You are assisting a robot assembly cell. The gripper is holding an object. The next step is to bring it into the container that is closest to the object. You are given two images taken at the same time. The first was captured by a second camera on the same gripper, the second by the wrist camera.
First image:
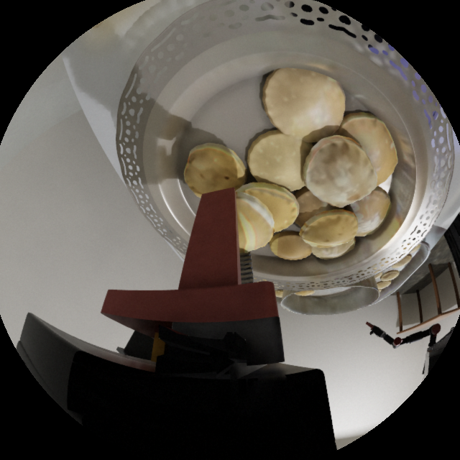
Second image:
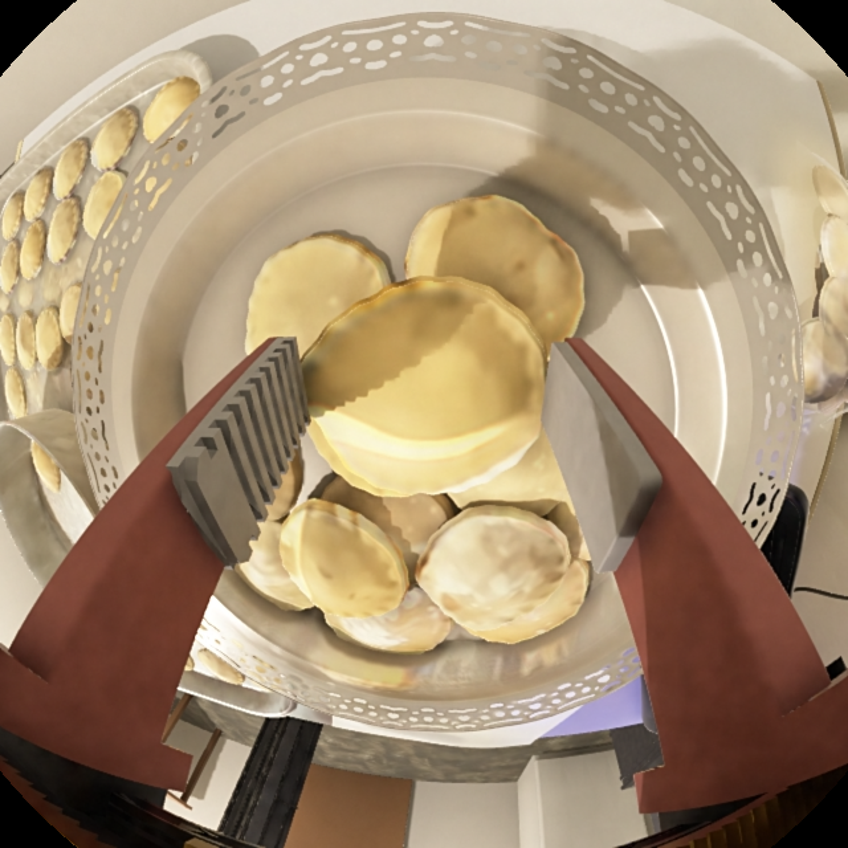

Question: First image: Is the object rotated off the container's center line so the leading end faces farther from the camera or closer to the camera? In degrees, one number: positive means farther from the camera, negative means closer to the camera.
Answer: 5
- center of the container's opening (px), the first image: (273, 213)
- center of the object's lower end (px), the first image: (238, 226)
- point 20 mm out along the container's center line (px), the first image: (271, 233)
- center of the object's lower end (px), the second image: (422, 395)
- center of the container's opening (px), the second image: (407, 454)
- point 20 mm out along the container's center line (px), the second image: (396, 485)
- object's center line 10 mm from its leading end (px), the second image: (421, 411)
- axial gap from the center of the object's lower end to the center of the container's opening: 20.3 mm
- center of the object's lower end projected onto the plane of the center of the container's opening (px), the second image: (429, 378)
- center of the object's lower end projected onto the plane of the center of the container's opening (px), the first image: (244, 206)
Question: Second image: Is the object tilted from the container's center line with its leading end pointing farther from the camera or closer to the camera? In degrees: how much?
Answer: closer, 4 degrees
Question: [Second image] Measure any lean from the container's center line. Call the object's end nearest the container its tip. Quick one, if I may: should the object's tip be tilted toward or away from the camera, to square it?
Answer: Away
